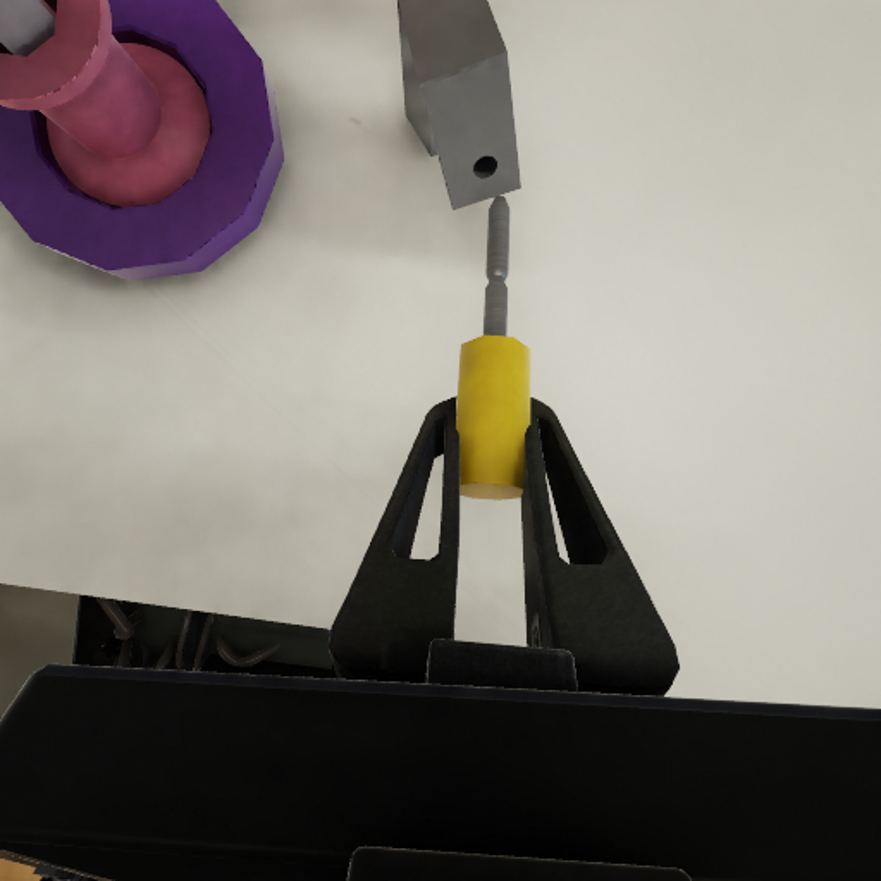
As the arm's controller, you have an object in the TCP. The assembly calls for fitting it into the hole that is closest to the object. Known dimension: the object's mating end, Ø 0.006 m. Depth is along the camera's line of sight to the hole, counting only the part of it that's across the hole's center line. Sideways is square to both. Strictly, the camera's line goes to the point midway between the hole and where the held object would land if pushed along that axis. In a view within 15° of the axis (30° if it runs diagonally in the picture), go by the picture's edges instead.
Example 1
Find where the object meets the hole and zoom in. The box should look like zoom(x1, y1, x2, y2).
zoom(420, 150, 600, 330)
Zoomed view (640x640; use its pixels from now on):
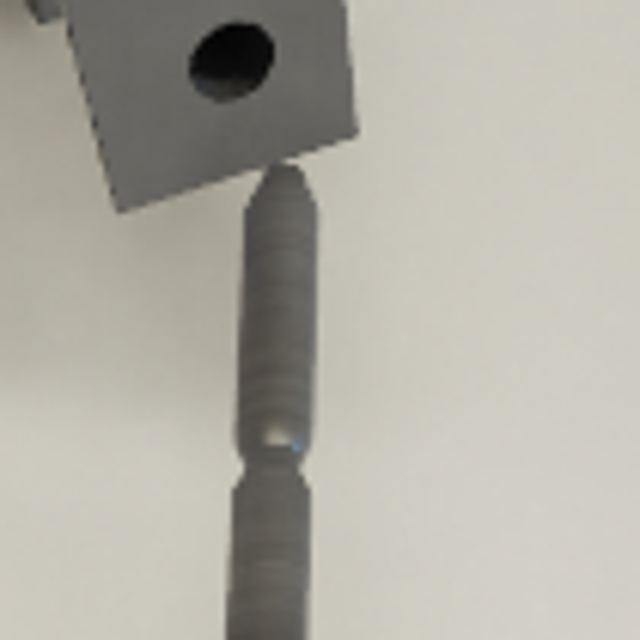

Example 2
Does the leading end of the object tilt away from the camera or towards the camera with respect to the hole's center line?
towards

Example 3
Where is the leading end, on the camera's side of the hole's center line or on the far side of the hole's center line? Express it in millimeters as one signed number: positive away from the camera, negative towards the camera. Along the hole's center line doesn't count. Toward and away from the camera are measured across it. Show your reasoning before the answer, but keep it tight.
Leading end at (283, 176), hole at (232, 62)
Gap along the axis ≈ 11.5 mm
Pushed straight in, it lands at (252, 77)
Its miss has a component of 22.2 px away from the camera
Scale that way ≈ 10.66 px/mm
Offset = 22.2 / 10.66 = 2.1 mm
So: 2.1

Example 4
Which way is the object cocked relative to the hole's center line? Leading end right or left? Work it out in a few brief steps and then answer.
Leading end at (283, 176)
30 mm back along its center line: (271, 503)
If it were straight, that would be at (374, 467)
The difference has a component of 109.5 px left
At about 14.19 px/mm, that's 109.5 / 14.19 = 7.7 mm
Its tail end leans asin(7.7 / 30) = 15° that way, so its leading end points right
So: right
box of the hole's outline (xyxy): [189, 21, 274, 101]
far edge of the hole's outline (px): (243, 97)
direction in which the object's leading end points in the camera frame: [0.07, -0.95, 0.30]
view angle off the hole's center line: 39°
